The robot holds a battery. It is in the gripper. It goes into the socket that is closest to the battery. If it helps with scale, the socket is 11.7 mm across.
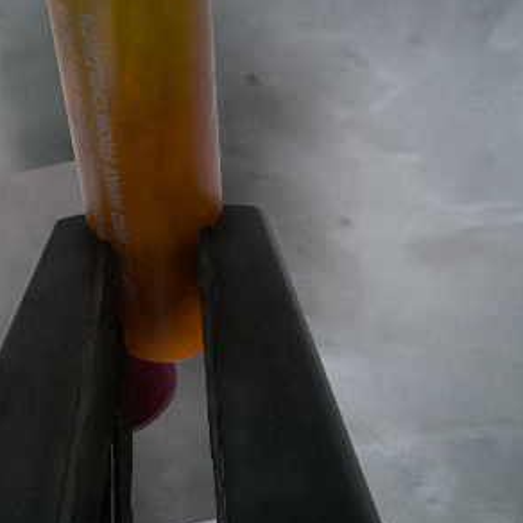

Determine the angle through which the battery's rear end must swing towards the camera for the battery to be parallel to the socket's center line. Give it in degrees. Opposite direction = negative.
-5

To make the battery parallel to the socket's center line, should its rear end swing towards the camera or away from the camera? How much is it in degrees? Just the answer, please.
5 degrees away

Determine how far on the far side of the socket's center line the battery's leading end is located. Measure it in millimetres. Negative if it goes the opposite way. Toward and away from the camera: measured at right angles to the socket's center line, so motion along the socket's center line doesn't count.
-4.1

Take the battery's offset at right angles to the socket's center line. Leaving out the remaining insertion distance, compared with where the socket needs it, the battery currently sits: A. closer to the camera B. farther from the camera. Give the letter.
A

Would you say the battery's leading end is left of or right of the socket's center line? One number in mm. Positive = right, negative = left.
5.9

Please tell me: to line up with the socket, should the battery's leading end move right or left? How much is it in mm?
5.9 mm left

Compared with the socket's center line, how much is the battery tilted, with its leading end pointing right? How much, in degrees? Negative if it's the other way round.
0

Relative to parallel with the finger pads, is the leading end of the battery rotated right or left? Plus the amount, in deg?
1 degree left
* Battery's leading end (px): (167,322)
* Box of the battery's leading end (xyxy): [108, 274, 227, 372]
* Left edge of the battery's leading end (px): (108,331)
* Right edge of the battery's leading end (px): (226,312)
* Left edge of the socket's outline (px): (46,391)
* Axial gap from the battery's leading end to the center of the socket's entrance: 12.0 mm
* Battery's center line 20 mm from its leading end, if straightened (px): (145,146)
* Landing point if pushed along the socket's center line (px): (178,407)
